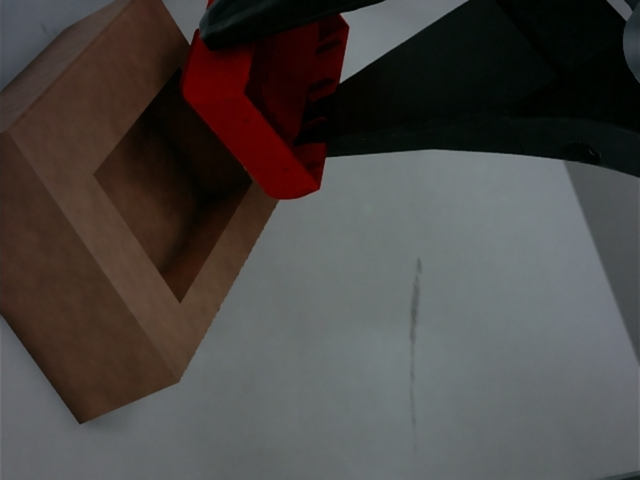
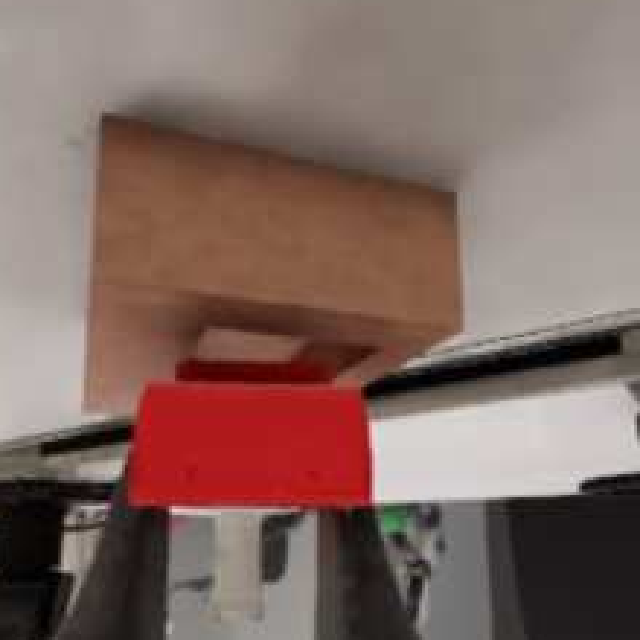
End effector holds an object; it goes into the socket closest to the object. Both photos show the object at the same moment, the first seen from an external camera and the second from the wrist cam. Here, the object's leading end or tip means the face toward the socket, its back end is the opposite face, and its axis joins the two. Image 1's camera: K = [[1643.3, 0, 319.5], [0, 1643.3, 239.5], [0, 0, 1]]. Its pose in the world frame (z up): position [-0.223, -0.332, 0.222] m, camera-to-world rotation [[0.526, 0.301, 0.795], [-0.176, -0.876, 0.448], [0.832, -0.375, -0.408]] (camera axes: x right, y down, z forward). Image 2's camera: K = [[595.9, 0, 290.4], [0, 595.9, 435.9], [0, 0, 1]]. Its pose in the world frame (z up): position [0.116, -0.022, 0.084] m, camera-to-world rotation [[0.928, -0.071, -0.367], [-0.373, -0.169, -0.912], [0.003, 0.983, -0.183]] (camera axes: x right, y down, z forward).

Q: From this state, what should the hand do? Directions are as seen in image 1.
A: Tilt the object's back end 3 deg away from the viewer, pivoting on its leading end. Twist it 16 deg clockwise, as seen from its back end. Shift the object 13.4 mm toward the bottom of the picture and 24.1 mm toward the viewer. Then guide it straight in.
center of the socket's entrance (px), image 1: [179, 178]
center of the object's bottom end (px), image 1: [218, 95]
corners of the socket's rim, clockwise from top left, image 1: [179, 66], [252, 181], [180, 304], [92, 174]
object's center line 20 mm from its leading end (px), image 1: [286, 63]
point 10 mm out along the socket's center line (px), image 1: [214, 161]
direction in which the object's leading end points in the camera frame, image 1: [-0.83, 0.34, 0.45]
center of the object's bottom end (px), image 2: [253, 378]
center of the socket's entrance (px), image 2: [252, 381]
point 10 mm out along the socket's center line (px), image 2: [252, 423]
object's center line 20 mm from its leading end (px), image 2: [252, 485]
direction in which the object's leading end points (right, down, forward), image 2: [0.00, -0.99, 0.13]
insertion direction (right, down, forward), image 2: [0.00, -0.98, 0.18]
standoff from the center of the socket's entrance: 7.1 mm
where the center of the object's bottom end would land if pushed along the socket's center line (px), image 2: [253, 341]
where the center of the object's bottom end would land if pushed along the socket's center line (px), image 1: [195, 107]
